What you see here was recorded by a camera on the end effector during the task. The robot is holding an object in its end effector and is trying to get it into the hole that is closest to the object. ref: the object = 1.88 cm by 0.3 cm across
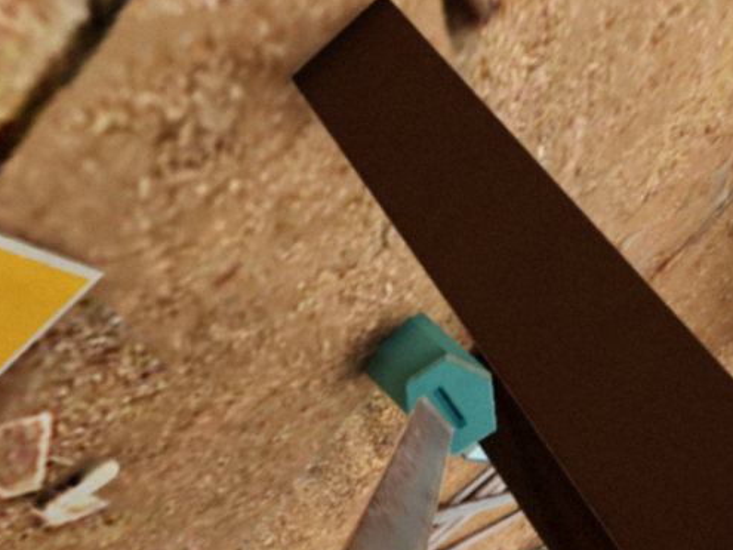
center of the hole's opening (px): [449, 407]
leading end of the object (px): [436, 413]
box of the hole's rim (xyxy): [432, 385, 468, 429]
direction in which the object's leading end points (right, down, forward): [0.25, -0.03, 0.97]
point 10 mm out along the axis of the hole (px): [448, 412]
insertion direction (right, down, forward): [0.24, -0.04, 0.97]
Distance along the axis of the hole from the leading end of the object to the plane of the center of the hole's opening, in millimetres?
Hard to tell when looking along the axis: roughly 12 to 47 mm. A look from the side would help.
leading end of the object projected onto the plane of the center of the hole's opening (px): [440, 400]
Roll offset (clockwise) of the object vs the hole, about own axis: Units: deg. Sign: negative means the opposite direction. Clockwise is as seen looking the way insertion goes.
-7
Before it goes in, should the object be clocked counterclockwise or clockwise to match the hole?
clockwise
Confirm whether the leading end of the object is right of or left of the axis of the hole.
left
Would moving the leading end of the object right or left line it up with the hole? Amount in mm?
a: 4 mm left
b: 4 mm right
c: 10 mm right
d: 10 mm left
b
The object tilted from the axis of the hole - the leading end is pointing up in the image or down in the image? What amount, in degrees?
down, 1 degree
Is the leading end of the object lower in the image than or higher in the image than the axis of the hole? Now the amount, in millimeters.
higher, 3 mm
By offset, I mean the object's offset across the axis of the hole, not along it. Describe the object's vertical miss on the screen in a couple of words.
Too far up
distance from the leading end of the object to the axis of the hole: 5 mm
